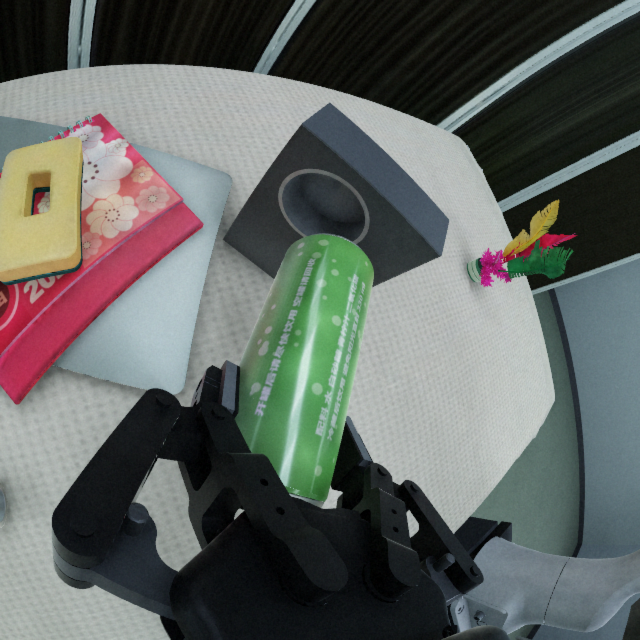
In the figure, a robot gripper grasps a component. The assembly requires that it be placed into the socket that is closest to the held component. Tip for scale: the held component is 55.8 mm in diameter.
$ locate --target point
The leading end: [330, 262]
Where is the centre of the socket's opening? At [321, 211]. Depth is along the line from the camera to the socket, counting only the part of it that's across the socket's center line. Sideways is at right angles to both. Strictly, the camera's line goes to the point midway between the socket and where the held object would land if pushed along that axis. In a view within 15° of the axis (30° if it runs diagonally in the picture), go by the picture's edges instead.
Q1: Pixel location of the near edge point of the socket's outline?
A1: [339, 181]
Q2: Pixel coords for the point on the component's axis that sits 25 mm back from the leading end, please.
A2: [321, 292]
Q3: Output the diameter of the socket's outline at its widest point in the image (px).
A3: 90
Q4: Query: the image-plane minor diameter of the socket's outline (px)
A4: 63
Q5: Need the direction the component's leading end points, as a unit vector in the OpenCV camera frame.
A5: [0.23, -0.81, 0.54]
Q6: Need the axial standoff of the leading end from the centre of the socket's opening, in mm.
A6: 27.7
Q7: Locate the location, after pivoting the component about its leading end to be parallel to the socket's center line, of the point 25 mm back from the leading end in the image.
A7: [314, 292]
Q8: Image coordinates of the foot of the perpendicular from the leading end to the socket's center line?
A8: [303, 238]
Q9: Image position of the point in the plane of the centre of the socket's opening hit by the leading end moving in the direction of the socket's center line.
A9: [346, 234]
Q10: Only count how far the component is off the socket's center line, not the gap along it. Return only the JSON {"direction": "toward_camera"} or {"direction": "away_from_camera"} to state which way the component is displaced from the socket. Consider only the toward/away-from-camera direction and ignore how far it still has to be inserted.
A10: {"direction": "away_from_camera"}
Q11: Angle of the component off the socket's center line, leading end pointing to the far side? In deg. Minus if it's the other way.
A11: +7
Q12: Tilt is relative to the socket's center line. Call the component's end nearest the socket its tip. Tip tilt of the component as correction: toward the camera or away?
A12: As correction, the tip should be tilted 7° toward the camera.
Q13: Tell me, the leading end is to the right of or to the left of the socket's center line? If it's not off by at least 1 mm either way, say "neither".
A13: Right
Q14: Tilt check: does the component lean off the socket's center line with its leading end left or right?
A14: Left
